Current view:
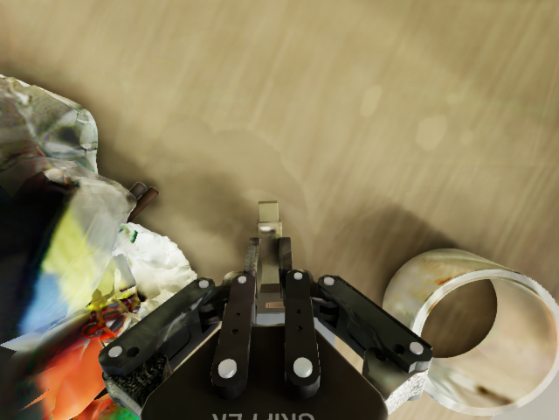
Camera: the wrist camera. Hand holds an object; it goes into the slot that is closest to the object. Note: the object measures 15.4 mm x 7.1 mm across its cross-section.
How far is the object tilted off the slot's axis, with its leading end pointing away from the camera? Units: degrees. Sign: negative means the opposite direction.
13
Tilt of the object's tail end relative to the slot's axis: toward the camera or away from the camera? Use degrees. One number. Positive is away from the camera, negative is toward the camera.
-13
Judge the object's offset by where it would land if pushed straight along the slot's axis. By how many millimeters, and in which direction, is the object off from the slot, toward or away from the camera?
5.5 mm away from the camera
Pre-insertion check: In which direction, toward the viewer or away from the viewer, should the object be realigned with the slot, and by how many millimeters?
Toward the viewer, 5.5 mm
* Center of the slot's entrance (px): (280, 304)
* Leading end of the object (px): (271, 281)
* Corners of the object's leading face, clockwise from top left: (260, 279), (283, 278), (283, 283), (260, 285)
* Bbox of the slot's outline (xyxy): [267, 302, 292, 307]
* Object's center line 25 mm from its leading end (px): (270, 247)
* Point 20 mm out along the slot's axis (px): (278, 275)
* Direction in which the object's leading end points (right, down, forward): [0.03, 0.94, 0.33]
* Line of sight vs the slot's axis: 67°
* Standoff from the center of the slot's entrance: 14.2 mm
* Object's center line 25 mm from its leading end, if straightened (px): (270, 244)
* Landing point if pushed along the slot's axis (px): (272, 301)
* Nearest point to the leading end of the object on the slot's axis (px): (279, 283)
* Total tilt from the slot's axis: 13°
